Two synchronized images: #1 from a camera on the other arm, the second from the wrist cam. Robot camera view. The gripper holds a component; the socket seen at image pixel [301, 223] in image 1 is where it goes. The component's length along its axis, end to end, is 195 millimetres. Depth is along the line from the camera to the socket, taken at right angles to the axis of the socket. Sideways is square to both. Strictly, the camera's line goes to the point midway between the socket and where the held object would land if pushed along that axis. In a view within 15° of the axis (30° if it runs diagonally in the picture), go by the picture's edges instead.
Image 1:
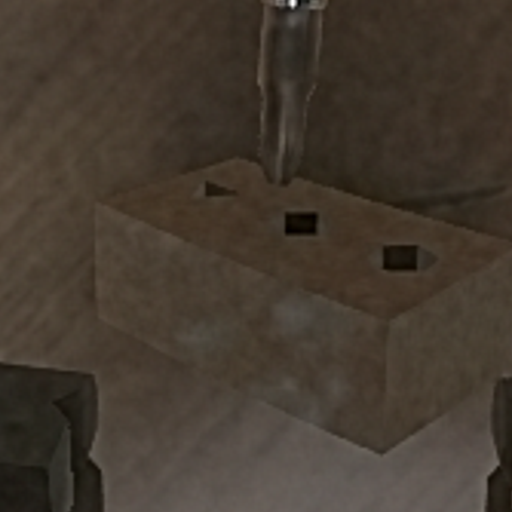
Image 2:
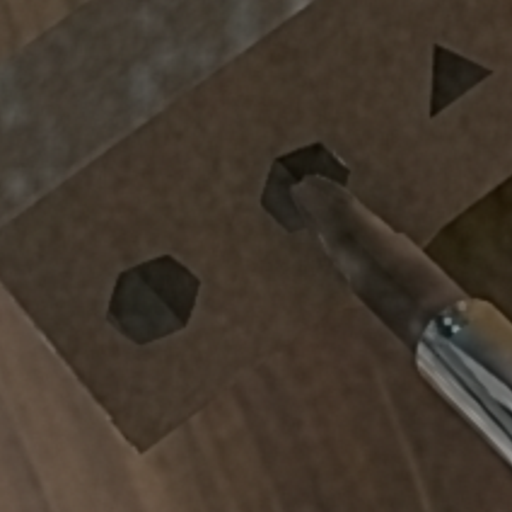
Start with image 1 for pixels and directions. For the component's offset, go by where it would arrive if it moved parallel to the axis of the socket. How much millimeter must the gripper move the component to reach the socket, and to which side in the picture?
3 mm to the right

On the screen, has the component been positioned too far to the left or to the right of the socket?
It has been positioned too far to the left.

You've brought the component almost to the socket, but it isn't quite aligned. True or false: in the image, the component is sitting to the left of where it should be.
True

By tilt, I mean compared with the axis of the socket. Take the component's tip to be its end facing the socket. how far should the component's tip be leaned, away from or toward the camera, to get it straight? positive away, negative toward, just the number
+5°

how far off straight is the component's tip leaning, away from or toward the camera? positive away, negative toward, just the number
-5°

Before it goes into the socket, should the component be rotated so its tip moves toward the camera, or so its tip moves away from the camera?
It should be rotated so its tip moves away from the camera.

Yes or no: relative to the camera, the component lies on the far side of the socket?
No

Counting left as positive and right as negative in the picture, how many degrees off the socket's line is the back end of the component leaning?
-4°

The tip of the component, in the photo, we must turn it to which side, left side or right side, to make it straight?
right
